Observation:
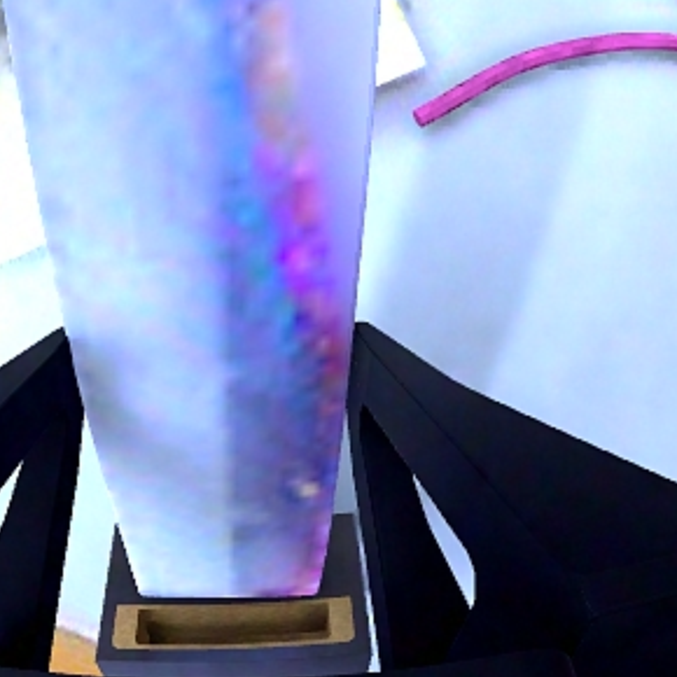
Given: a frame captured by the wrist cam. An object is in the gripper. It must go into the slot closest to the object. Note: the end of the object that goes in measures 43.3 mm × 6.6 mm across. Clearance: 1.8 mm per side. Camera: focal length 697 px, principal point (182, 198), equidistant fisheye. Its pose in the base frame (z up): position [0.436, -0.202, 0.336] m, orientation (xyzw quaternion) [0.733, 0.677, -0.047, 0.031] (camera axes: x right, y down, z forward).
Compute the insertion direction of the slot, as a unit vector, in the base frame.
[0.86, 0.00, -0.50]
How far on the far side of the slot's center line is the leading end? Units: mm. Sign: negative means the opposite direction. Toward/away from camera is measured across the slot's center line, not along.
+6.8
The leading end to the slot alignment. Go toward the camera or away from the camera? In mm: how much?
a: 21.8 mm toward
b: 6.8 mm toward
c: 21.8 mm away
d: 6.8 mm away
b
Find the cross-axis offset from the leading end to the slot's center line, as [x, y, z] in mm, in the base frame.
[3.4, 0.4, 5.9]
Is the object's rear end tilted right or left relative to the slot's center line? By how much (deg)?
right, 4°
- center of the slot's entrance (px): (232, 626)
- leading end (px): (228, 587)
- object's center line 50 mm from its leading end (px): (228, 459)
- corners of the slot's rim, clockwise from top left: (138, 609), (328, 602), (331, 638), (134, 644)
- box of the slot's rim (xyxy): [134, 602, 331, 644]
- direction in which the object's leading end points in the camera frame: [0.05, 0.88, 0.48]
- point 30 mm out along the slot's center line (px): (222, 566)
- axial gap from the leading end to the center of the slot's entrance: 8.3 mm
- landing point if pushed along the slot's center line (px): (231, 602)
